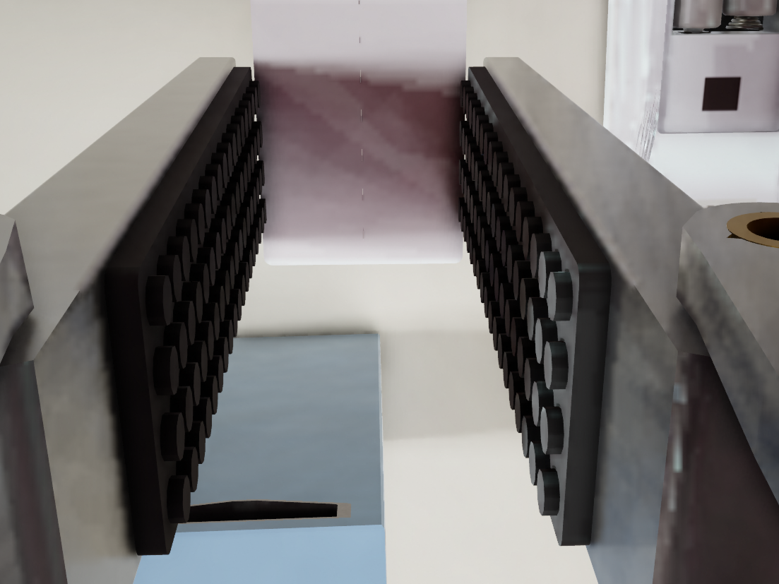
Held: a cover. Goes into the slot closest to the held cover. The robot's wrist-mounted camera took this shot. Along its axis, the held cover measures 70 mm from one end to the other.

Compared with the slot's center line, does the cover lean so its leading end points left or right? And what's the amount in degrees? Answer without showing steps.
1° left

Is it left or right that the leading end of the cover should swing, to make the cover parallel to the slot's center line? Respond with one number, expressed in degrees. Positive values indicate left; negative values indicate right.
-1

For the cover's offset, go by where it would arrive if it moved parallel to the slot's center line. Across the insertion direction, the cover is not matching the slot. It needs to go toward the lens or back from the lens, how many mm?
Back from the lens, 10.4 mm.

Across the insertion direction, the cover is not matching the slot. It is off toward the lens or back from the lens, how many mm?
Toward the lens, 10.4 mm.
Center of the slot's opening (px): (242, 510)
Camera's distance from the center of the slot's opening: 16.3 cm
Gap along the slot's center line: 39.2 mm
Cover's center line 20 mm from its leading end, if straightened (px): (358, 104)
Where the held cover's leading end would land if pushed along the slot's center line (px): (373, 534)
